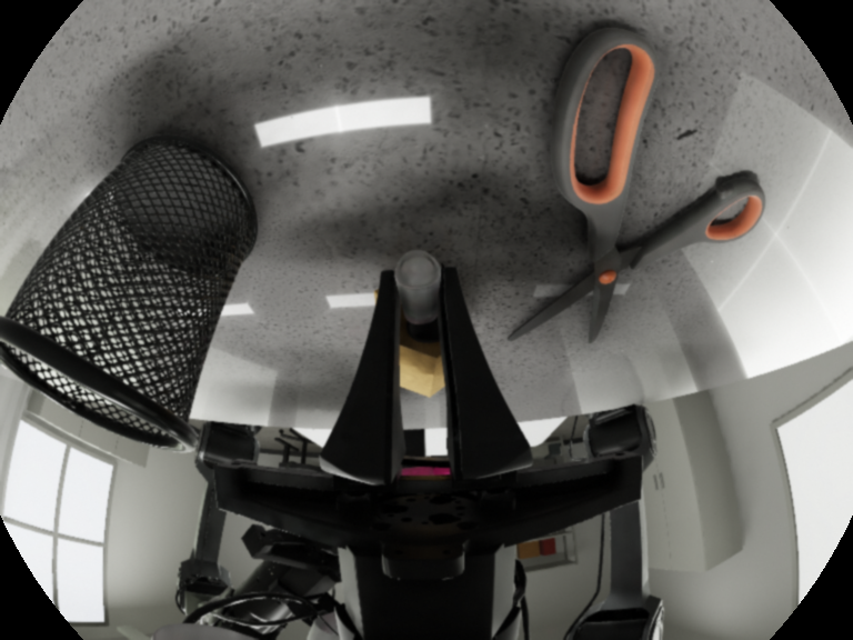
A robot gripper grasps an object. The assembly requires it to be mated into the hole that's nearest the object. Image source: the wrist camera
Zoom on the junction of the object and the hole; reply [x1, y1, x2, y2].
[340, 220, 490, 370]
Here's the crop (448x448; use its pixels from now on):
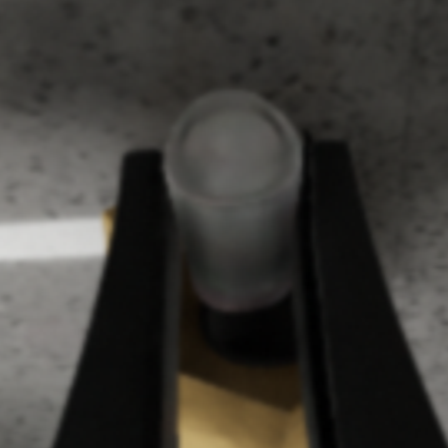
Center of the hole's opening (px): (267, 311)
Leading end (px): (242, 265)
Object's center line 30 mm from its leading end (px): (233, 162)
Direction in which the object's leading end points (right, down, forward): [0.02, 0.36, 0.93]
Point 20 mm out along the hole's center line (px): (277, 224)
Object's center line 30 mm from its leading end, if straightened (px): (253, 112)
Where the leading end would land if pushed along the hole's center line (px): (240, 297)

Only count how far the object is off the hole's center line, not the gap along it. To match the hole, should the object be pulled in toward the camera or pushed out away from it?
Pulled in

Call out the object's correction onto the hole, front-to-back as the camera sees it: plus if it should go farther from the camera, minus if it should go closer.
-2.1 mm

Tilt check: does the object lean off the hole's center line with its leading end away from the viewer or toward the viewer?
Away

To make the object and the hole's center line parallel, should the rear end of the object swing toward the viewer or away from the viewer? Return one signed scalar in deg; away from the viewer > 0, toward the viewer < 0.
15
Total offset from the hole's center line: 4.8 mm
